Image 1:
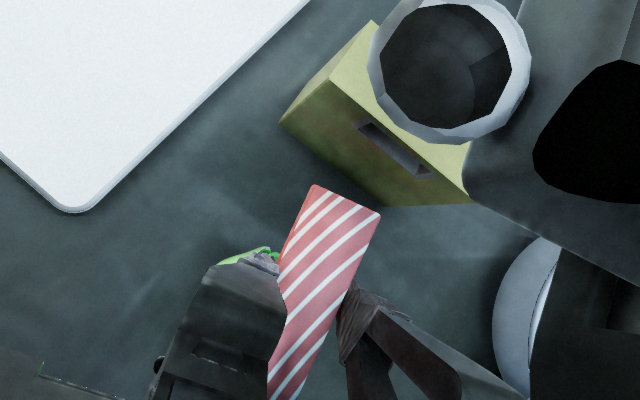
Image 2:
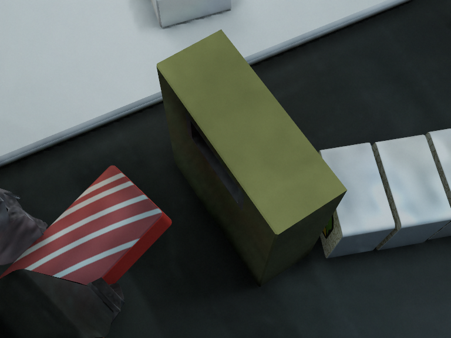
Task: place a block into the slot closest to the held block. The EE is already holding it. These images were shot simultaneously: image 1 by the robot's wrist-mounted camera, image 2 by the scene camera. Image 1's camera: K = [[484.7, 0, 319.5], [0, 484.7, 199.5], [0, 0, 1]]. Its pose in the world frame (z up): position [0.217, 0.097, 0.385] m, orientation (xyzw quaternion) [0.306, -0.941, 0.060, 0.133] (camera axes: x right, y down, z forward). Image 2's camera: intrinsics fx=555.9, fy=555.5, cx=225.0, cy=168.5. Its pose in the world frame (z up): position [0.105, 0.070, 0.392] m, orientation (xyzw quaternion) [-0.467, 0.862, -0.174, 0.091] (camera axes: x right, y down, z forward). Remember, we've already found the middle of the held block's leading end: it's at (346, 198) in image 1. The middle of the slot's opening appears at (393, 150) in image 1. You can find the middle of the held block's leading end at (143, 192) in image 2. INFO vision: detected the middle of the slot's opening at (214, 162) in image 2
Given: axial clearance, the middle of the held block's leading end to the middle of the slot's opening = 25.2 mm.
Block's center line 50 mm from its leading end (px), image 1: (288, 324)
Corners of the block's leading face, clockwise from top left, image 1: (312, 183), (315, 184), (382, 215), (375, 212)
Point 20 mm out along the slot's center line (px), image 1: (364, 193)
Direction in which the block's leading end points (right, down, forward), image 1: [0.42, -0.91, -0.02]
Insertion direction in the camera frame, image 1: [0.56, -0.80, 0.20]
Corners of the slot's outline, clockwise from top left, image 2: (190, 120), (238, 189), (237, 203), (192, 138)
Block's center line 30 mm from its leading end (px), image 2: (77, 259)
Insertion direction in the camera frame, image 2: [0.84, -0.50, 0.22]
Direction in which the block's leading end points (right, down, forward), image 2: [0.69, -0.72, 0.12]
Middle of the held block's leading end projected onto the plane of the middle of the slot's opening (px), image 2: (207, 154)
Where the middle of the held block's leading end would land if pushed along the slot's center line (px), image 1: (384, 144)
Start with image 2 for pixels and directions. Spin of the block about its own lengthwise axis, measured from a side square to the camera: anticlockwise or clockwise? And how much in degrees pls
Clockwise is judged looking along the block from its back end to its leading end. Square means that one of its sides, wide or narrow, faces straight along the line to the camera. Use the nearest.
Anticlockwise, 27.6°
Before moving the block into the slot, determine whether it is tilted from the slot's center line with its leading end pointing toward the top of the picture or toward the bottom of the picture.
Up
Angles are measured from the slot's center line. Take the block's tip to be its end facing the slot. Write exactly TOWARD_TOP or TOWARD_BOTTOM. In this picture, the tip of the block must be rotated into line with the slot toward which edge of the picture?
TOWARD_BOTTOM
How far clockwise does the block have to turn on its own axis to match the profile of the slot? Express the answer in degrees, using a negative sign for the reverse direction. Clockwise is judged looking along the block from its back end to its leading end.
+6.7
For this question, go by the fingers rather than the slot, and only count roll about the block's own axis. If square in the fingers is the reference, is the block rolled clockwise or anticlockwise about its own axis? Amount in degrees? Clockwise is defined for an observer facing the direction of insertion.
Anticlockwise, 5.7°
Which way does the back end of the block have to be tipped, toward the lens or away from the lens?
Toward the lens
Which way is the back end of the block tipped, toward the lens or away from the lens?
Away from the lens
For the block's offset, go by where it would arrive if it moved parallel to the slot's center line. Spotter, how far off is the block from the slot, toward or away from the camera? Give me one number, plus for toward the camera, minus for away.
-2.6 mm
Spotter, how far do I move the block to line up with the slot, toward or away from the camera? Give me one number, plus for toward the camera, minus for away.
+2.6 mm
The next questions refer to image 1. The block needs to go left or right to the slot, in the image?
Right
